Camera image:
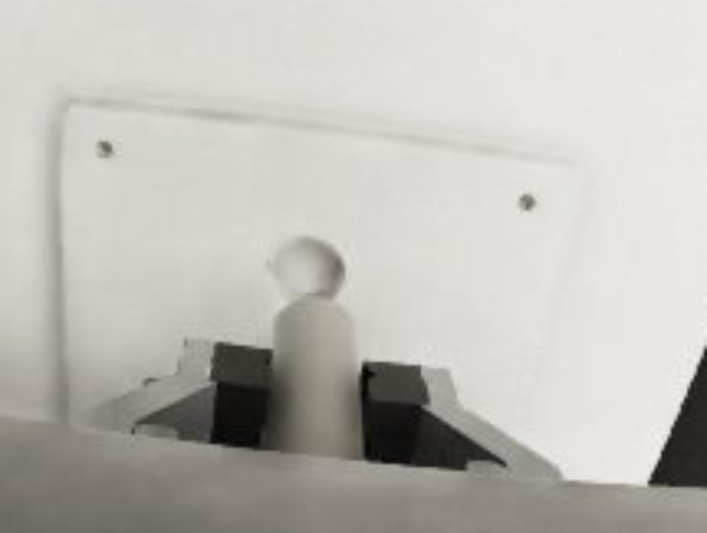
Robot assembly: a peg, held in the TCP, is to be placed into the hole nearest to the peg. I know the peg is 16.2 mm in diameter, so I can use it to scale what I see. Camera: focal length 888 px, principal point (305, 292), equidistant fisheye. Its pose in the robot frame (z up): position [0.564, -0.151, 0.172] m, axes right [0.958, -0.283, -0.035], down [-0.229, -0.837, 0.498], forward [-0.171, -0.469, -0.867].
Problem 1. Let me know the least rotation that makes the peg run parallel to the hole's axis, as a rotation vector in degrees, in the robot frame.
[1, -1, 0]

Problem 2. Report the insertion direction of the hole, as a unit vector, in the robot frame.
[0.00, 0.00, -1.00]

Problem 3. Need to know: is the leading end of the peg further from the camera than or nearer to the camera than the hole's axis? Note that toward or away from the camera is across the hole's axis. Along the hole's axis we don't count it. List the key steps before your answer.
Leading end at (314, 333), hole at (305, 273)
Gap along the axis ≈ 29.4 mm
Pushed straight in, it lands at (317, 260)
Its miss has a component of 13.7 px nearer to the camera
Scale that way ≈ 4.03 px/mm
Offset = 13.7 / 4.03 = 3.4 mm
So: nearer

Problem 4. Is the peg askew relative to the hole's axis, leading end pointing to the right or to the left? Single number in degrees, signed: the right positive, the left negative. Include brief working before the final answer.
Leading end at (314, 333)
30 mm back along its center line: (311, 431)
If it were straight, that would be at (309, 433)
The difference has a component of 2.8 px to the right
At about 6.23 px/mm, that's 2.8 / 6.23 = 0.4 mm
Its tail end leans asin(0.4 / 30) = 1° that way, so its leading end points to the left
So: -1

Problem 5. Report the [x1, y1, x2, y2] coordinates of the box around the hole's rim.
[265, 238, 344, 307]

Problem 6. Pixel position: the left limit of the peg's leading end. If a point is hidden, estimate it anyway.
(271, 331)

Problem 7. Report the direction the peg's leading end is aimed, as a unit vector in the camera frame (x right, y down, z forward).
[0.02, -0.48, 0.87]

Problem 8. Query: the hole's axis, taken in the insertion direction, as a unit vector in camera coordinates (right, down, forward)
[0.04, -0.50, 0.87]

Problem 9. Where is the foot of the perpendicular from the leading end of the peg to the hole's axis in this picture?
(299, 347)
